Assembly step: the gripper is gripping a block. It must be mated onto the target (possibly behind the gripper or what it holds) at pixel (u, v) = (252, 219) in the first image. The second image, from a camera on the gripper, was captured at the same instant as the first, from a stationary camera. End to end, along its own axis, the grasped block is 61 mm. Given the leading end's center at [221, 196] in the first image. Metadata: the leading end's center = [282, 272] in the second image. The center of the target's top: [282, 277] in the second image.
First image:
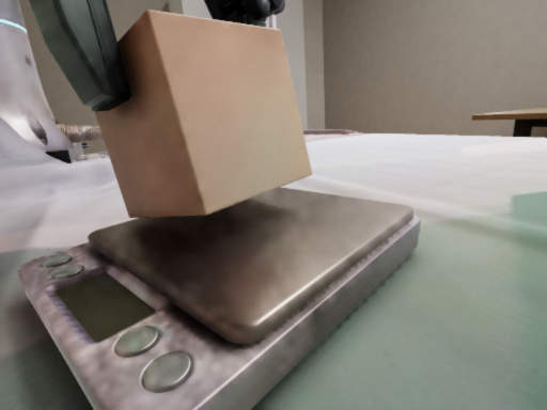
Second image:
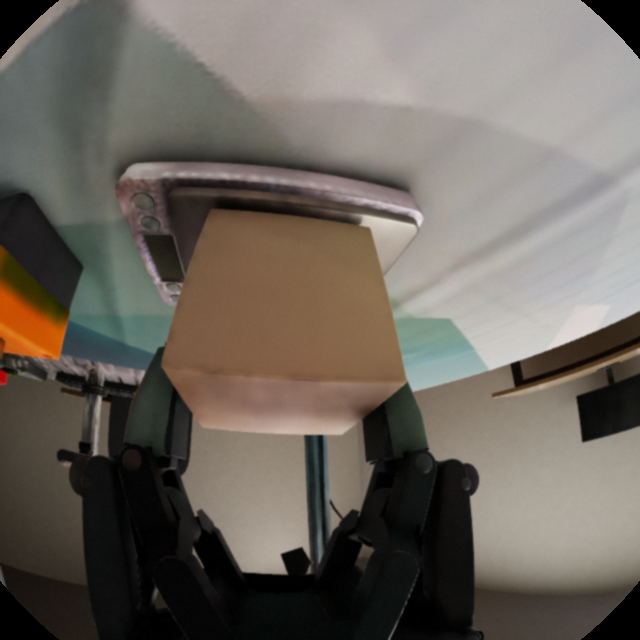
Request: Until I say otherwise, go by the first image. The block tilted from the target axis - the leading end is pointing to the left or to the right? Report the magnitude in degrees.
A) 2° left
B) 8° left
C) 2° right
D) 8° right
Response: D
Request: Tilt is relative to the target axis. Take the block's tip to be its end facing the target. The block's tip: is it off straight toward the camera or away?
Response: Toward, by 7°.
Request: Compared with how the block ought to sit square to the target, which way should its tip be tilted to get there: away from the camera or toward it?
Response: Away from the camera
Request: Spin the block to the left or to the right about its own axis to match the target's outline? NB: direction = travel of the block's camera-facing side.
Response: left
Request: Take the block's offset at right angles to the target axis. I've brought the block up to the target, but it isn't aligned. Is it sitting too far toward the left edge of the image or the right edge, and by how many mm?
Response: The left edge, 12.2 mm
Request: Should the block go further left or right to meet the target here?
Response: right
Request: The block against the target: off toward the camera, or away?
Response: away
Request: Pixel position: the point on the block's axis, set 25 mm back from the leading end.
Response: [206, 140]
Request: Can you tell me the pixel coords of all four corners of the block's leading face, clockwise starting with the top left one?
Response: [128, 218], [228, 186], [313, 174], [206, 215]
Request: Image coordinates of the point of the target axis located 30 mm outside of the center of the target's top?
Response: [245, 147]
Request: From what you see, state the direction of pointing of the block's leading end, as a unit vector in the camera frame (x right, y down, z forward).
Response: [0.23, 0.96, 0.18]
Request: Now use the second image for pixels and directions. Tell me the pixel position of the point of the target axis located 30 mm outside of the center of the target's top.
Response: [281, 334]
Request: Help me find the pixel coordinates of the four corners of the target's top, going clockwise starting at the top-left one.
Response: [161, 193], [425, 226], [347, 322], [196, 313]
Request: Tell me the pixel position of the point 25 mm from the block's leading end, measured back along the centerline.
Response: [280, 320]
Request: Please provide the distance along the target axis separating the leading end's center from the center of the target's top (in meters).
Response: 0.0082
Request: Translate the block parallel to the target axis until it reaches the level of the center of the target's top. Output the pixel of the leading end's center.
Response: [283, 256]
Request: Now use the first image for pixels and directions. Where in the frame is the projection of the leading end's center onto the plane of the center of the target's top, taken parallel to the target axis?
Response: [223, 214]
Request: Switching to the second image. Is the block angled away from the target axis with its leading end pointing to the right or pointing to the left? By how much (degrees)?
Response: 1° right
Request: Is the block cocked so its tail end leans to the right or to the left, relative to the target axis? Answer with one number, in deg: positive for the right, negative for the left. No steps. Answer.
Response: -1
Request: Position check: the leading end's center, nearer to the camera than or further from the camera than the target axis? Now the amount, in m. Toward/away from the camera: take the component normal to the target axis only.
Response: 0.0171 m nearer
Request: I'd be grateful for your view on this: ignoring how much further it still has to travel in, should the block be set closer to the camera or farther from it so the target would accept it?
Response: farther
